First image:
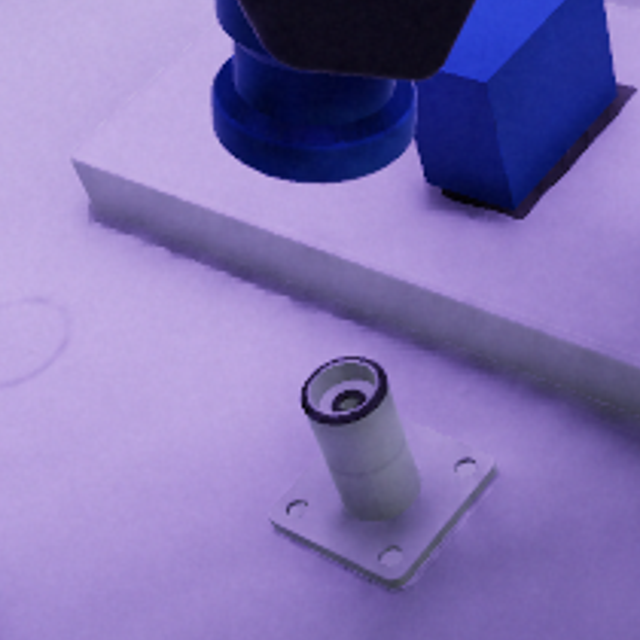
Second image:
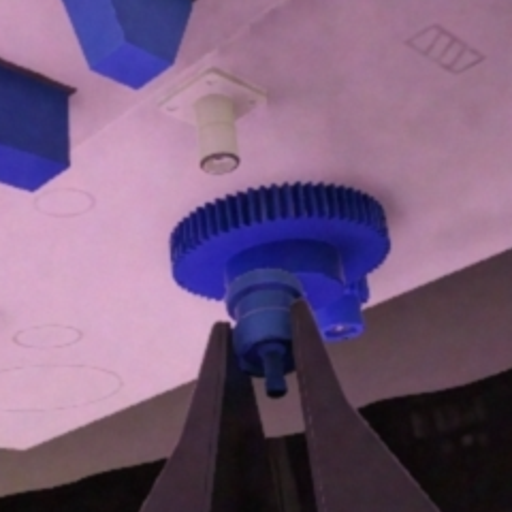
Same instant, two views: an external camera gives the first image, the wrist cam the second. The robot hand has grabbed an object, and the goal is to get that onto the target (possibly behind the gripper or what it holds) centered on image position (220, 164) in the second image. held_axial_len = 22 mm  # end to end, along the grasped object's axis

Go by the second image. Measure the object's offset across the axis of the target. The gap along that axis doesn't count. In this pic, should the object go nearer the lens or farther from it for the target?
Farther

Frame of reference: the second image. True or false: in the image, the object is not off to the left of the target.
True

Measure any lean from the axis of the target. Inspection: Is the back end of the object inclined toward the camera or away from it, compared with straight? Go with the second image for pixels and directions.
The back end is inclined 16° toward the camera.

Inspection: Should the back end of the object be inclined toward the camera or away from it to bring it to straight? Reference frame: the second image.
The back end should be inclined 16° away from the camera.
